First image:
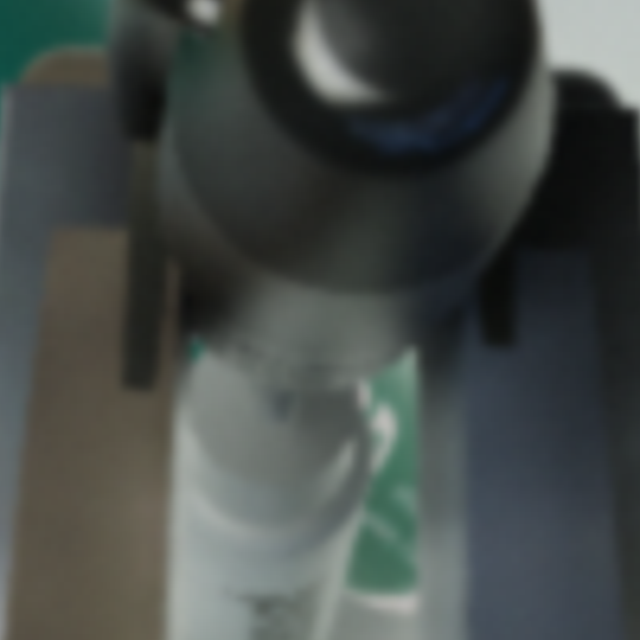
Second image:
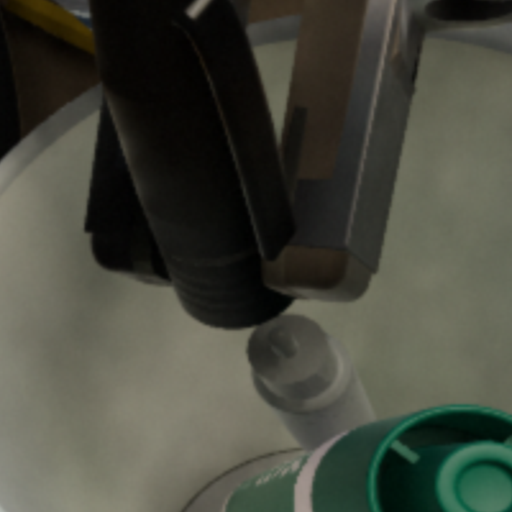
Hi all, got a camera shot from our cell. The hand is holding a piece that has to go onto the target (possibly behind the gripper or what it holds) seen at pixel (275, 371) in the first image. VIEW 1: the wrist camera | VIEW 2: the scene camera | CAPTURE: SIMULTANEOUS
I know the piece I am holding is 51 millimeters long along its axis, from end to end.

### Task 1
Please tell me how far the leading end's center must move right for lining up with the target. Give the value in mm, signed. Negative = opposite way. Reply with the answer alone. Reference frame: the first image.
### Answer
-1.5
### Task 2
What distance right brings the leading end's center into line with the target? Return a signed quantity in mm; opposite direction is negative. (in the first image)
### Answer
-1.5
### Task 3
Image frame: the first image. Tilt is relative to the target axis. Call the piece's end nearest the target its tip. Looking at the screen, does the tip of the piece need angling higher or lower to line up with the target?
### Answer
Higher
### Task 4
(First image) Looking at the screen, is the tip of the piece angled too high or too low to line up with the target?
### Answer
Too low
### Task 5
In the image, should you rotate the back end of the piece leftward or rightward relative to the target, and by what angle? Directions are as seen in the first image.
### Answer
Leftward, 2°
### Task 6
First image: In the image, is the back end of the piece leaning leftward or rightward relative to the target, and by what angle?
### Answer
Rightward, 2°
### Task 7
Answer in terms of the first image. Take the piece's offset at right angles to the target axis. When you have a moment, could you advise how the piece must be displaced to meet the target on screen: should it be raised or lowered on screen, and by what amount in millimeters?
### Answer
Lowered, 5.8 mm
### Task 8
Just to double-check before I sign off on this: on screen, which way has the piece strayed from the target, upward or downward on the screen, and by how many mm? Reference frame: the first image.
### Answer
Upward, 5.8 mm
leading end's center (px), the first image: (309, 243)
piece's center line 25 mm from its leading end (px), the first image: (337, 160)
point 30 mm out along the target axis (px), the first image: (271, 392)
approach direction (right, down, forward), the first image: [-0.03, 0.09, 1.00]
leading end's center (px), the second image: (237, 277)
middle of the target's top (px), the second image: (279, 331)
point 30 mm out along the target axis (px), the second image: (257, 173)
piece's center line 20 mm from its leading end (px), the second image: (205, 170)
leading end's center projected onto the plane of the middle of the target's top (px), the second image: (254, 371)
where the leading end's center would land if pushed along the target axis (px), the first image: (306, 251)
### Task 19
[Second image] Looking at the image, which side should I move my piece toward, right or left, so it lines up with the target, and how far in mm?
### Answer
Right, 3.2 mm
